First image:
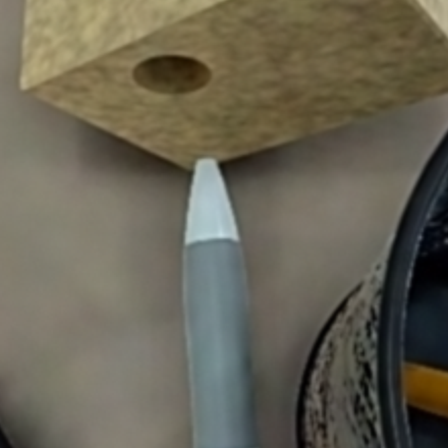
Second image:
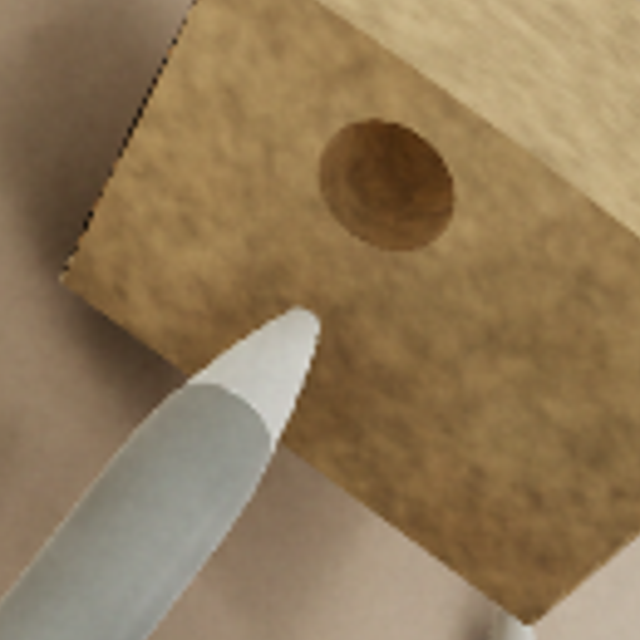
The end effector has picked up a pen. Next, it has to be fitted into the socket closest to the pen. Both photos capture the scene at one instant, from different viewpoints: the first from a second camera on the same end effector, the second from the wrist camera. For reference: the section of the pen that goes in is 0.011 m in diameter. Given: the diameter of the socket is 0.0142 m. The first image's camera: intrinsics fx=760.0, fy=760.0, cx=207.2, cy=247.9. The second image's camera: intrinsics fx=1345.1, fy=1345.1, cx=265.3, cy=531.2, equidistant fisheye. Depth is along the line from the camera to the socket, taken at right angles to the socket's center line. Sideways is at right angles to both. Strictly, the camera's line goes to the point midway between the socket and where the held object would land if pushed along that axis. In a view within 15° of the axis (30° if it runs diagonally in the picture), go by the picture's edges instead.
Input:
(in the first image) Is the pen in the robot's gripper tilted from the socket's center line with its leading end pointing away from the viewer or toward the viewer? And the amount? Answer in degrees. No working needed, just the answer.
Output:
4 degrees toward
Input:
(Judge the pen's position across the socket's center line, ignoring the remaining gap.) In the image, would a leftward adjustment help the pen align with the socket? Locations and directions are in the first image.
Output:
Yes
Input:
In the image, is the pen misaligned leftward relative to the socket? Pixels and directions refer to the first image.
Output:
No
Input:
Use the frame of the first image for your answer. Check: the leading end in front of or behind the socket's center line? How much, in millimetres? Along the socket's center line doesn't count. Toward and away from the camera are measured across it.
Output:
4.9 mm behind
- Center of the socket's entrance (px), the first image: (171, 75)
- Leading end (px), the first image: (206, 160)
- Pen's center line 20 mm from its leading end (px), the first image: (213, 270)
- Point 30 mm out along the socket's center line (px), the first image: (171, 236)
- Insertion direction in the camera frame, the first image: [-0.01, -0.96, 0.28]
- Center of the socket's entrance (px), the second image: (385, 187)
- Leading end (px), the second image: (304, 321)
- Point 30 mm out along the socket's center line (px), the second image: (246, 352)
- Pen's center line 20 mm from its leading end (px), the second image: (196, 459)
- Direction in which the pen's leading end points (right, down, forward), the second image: [0.46, -0.67, 0.59]
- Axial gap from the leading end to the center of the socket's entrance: 14.3 mm
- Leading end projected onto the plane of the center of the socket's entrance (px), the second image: (363, 248)
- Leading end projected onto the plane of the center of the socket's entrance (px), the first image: (205, 88)
